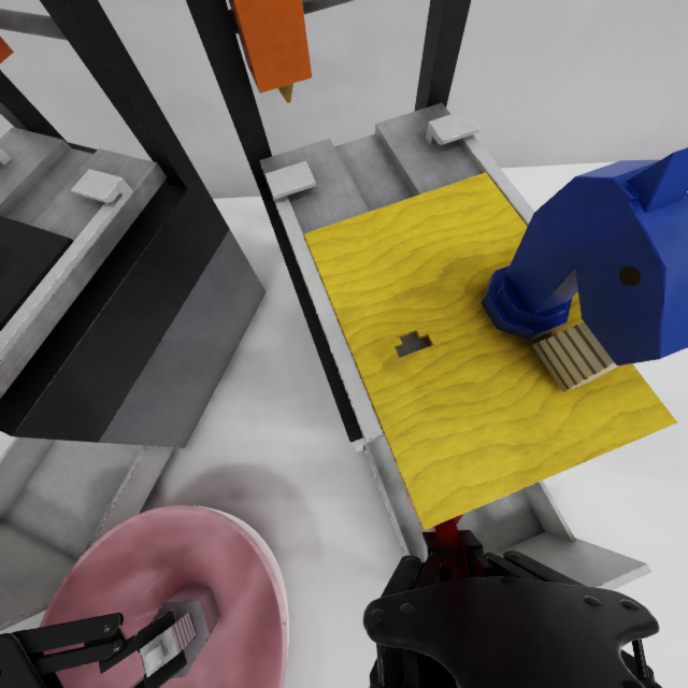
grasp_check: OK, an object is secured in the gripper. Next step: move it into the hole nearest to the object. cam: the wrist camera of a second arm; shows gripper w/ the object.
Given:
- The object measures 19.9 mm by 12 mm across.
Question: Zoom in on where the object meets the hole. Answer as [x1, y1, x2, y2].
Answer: [110, 560, 220, 670]
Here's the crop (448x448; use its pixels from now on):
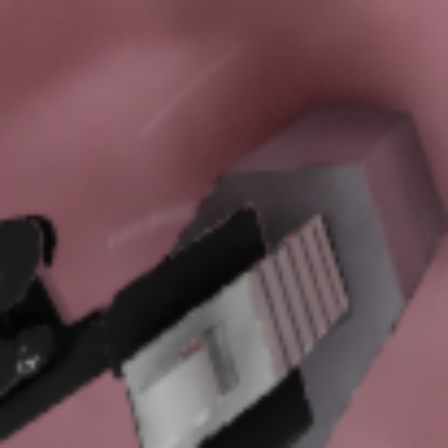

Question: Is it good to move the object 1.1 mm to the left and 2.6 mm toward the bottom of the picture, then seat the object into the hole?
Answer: No. Tilt the object's rear end 4° to the right, pivoting on its leading end. Then make that move, and guide it straight in.

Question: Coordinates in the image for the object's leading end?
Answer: (260, 313)

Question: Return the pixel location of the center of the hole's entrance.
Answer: (263, 318)

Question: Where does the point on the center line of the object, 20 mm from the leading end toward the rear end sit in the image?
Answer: (219, 355)

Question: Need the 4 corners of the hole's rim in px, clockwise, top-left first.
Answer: (168, 323), (325, 213), (355, 314), (195, 433)

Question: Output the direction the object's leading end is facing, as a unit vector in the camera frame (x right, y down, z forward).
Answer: [-0.20, 0.53, 0.83]

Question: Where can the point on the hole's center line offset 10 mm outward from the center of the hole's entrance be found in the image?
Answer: (250, 335)

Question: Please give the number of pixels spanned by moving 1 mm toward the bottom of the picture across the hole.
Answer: 9.6

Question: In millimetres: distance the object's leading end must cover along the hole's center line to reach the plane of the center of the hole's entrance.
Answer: Hard to tell when looking along the axis: probably 8 to 36 mm. A side view would settle it.

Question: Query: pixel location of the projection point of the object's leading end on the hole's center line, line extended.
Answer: (246, 339)

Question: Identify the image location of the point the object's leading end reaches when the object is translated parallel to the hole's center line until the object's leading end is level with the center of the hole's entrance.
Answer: (276, 294)
